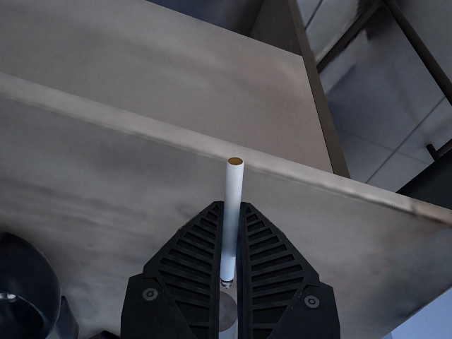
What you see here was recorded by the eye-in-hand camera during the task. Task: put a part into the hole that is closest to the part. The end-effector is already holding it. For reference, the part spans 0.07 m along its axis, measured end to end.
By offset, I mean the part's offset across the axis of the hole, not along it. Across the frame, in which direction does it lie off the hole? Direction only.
right

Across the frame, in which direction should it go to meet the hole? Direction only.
left

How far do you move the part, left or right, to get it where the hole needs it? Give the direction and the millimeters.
4 mm left

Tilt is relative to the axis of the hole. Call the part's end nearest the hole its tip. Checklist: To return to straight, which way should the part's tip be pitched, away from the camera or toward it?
The tip should be pitched 8° away from the camera.
